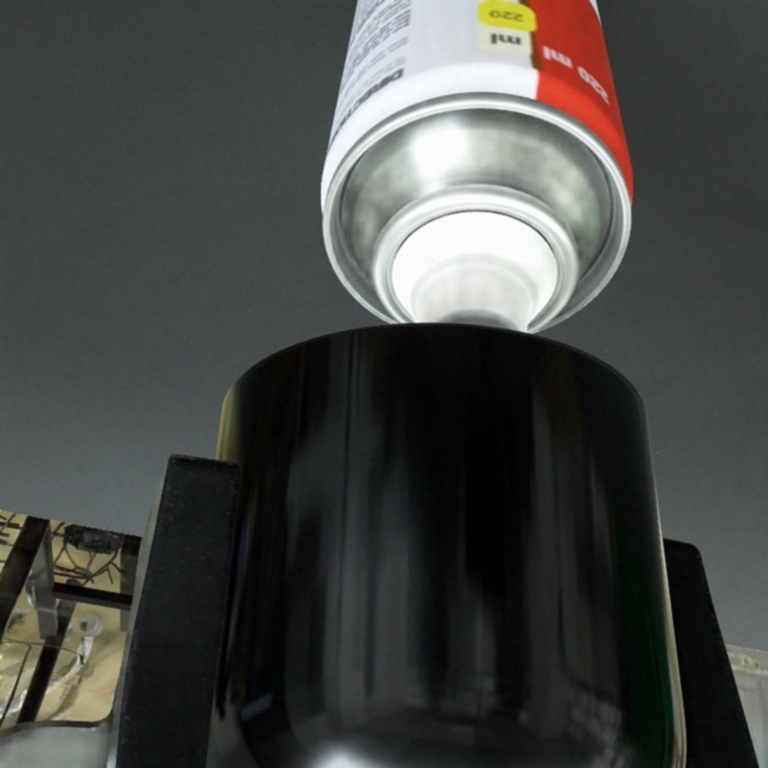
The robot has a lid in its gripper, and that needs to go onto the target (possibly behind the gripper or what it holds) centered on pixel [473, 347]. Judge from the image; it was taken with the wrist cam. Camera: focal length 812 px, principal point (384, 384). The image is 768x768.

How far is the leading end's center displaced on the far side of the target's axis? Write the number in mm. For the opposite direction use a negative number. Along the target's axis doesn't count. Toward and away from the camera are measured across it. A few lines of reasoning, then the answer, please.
Leading end at (431, 434), target at (473, 347)
Gap along the axis ≈ 18.8 mm
Pushed straight on, it lands at (435, 329)
Its miss has a component of 17.5 px closer to the camera
Scale that way ≈ 4.8 px/mm
Offset = 17.5 / 4.8 = 3.6 mm
Answer: -3.6
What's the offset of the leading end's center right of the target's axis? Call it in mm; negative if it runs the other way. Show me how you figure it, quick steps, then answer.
Leading end at (431, 434), target at (473, 347)
Gap along the axis ≈ 18.8 mm
Pushed straight on, it lands at (435, 329)
Its miss has a component of 38.3 px left
Scale that way ≈ 6.96 px/mm
Offset = 38.3 / 6.96 = 5.5 mm
Answer: -5.5
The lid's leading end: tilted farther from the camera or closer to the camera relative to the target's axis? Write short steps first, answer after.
If it were straight, the lid would be seen about 53° from end-on
It's seen about 65° from end-on
Its back end leans 65 - 53 = 12° farther from the camera, so its leading end points closer to the camera
Answer: closer
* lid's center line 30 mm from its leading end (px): (428, 681)
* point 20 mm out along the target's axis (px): (473, 459)
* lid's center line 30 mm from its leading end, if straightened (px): (421, 665)
